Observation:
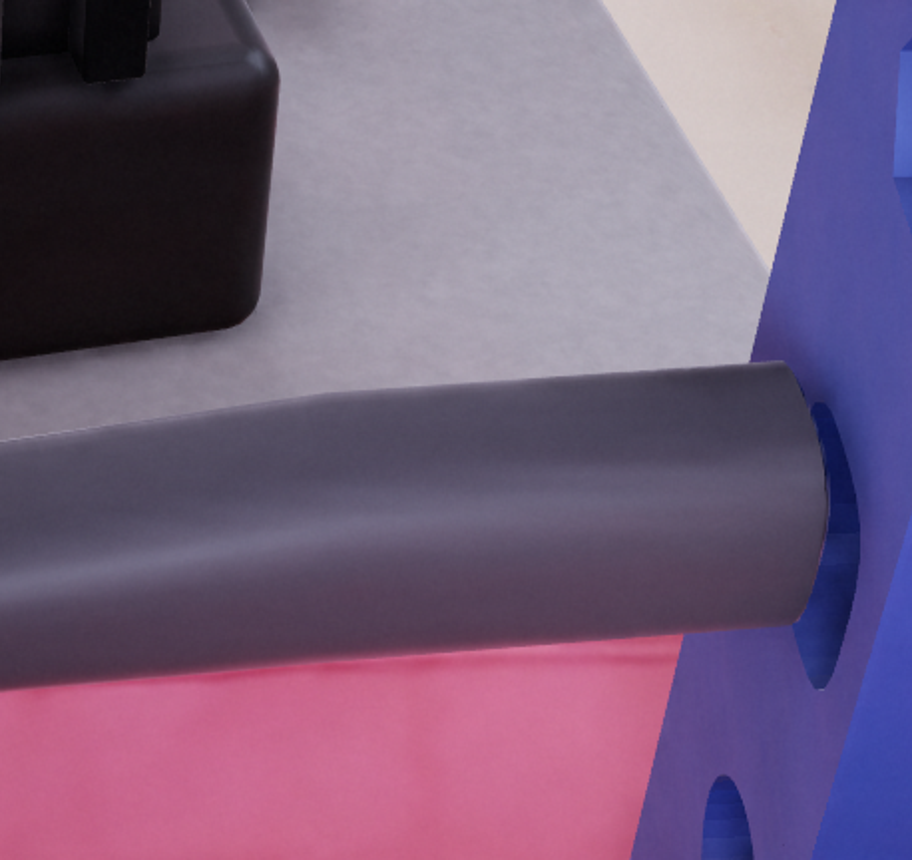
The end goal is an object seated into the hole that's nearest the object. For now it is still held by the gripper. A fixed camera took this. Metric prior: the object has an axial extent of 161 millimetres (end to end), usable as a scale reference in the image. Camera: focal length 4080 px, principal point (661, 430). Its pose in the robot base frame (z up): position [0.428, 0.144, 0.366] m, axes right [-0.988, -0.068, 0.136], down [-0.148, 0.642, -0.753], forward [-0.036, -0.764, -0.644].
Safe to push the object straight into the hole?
No. Tilt the object's back end 2° up in the image and 3° away from the camera, pivoting on its leading end. Move the object 5.2 mm down in the image and 3.7 mm away from the camera. Then guide it straight in.

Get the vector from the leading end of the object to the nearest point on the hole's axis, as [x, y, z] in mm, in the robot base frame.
[-0.2, 0.8, -6.3]

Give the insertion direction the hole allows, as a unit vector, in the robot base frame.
[-0.96, -0.26, 0.00]

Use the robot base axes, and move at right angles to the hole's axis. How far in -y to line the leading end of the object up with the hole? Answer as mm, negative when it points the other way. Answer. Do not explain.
-0.8

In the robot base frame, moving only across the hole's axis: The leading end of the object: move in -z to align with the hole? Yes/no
yes
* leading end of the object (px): (792, 493)
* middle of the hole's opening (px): (819, 546)
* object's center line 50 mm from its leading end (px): (286, 528)
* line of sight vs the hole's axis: 74°
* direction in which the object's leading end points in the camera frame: [0.96, -0.06, 0.29]
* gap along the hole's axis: 3.6 mm
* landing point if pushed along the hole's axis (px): (827, 492)
